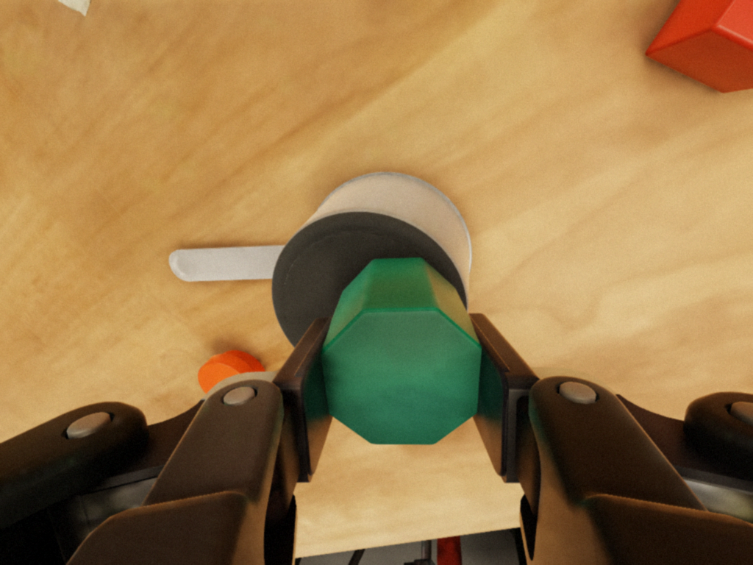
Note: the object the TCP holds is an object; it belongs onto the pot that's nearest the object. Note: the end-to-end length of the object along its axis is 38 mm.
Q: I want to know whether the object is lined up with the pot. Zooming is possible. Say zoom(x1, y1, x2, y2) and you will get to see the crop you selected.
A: zoom(230, 80, 650, 500)
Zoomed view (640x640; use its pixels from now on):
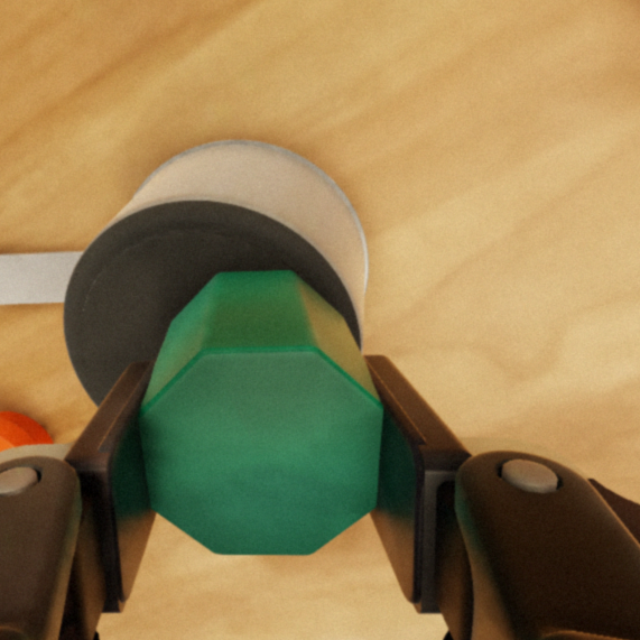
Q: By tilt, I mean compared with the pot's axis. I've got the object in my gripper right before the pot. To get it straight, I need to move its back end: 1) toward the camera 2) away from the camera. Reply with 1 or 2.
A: 2
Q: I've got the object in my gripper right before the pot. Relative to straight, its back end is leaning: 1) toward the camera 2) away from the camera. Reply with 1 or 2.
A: 1
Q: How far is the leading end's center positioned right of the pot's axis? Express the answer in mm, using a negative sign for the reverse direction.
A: 11.4
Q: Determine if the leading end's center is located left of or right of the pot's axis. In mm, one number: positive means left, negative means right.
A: -11.4
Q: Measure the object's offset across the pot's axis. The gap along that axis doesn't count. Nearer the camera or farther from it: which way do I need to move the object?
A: Farther from it.
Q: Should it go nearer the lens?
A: No
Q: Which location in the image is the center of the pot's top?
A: (202, 357)
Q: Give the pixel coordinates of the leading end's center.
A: (256, 351)
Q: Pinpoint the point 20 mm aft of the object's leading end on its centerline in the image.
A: (258, 399)
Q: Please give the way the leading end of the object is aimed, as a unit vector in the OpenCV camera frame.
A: [0.05, -0.35, 0.93]
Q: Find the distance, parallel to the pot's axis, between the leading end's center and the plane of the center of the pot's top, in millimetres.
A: 3.8 mm
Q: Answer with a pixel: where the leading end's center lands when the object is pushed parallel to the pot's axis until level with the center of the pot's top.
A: (258, 343)
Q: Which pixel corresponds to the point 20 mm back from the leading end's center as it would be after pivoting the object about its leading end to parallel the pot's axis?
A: (244, 405)
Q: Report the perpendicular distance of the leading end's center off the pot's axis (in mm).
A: 14.3
